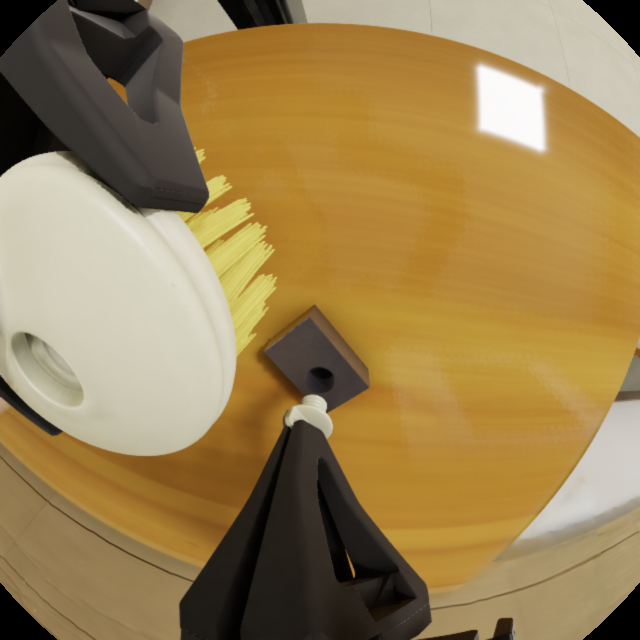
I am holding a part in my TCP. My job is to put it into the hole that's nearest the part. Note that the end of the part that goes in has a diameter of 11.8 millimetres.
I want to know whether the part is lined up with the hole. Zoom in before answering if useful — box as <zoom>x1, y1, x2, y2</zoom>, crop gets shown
<zoom>270, 340, 370, 440</zoom>
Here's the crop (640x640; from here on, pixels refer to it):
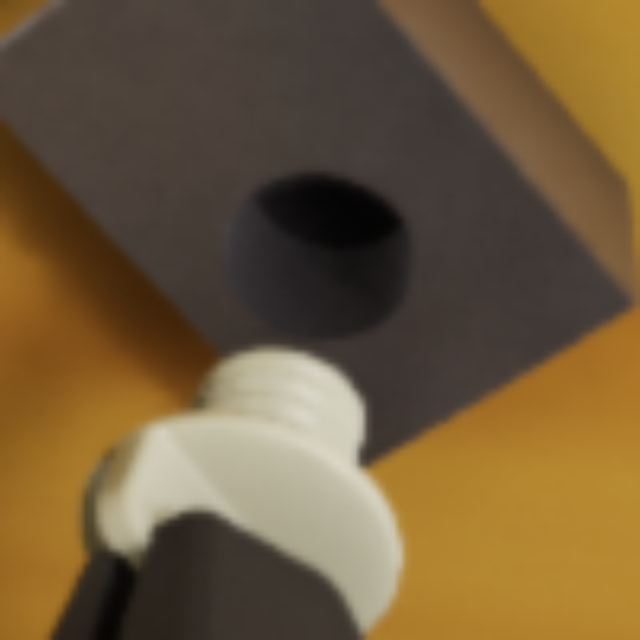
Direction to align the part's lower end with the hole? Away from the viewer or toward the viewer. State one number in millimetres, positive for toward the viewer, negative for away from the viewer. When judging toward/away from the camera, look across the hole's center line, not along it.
1.8
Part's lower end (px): (284, 406)
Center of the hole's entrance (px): (317, 259)
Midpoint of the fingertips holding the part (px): (214, 556)
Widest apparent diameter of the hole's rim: 194 px
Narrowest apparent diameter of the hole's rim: 164 px
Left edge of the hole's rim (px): (222, 239)
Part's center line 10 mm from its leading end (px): (256, 495)
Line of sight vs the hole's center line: 32°
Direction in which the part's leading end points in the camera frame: [0.16, -0.32, 0.93]
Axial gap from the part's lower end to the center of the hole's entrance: 17.0 mm
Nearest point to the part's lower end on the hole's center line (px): (291, 386)
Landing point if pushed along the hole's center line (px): (311, 278)
